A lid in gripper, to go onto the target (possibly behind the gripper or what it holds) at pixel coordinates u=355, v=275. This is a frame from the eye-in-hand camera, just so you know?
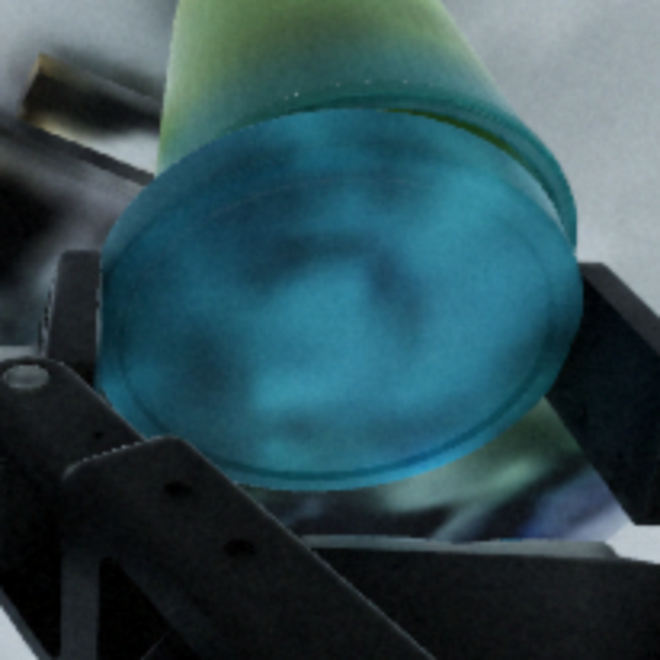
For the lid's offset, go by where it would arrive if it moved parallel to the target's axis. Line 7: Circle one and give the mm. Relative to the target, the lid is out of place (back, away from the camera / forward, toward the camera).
Back, away from the camera, 3.1 mm
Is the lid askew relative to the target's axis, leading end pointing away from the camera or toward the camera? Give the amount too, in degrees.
away, 1°
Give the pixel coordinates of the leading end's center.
(325, 302)
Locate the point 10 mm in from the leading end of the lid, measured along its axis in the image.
(333, 349)
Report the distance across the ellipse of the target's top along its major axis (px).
443 px
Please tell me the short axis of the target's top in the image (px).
310 px
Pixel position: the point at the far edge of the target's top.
(381, 410)
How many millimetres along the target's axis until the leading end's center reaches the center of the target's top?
1.4 mm
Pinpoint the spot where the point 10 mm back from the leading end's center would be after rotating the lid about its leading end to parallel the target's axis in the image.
(334, 349)
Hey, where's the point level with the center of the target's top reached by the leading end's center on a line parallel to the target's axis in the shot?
(323, 295)
